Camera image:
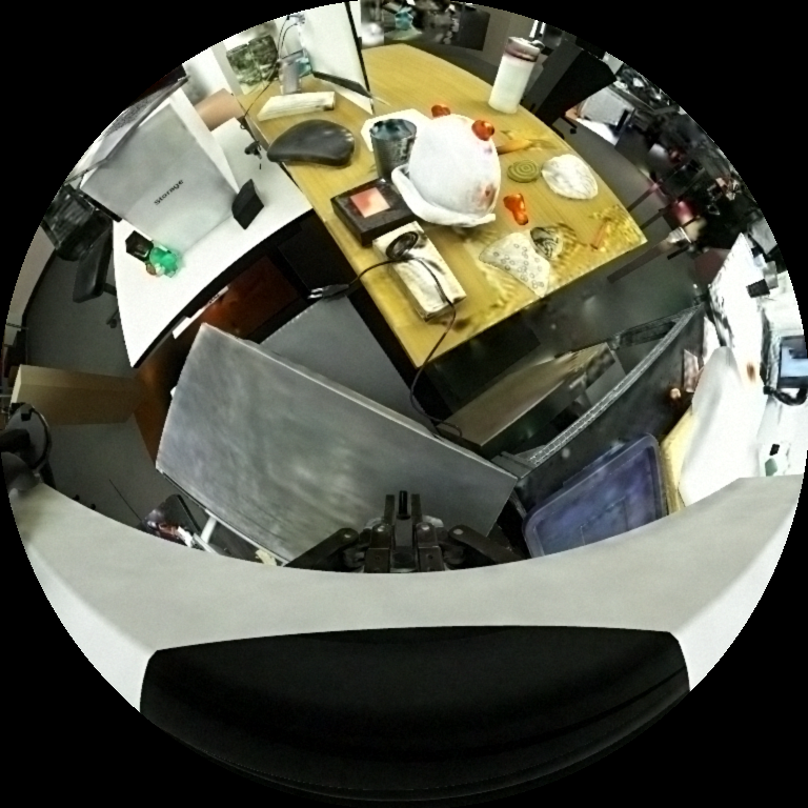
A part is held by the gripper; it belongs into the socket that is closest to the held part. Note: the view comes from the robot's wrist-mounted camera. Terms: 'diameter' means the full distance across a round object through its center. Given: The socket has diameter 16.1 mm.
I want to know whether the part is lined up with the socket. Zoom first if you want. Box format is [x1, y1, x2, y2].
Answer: [320, 470, 450, 600]
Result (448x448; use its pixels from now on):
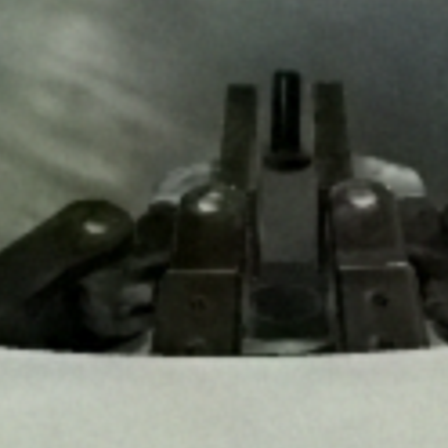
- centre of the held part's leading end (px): (284, 170)
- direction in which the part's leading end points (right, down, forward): [-0.02, 0.99, -0.12]
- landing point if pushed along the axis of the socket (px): (282, 308)
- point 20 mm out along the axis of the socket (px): (283, 224)
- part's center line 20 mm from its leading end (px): (286, 79)
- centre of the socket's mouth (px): (282, 301)
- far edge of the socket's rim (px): (283, 284)
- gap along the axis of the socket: 34.4 mm
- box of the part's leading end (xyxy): [257, 162, 311, 178]
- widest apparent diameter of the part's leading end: 54 px
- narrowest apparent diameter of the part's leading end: 15 px
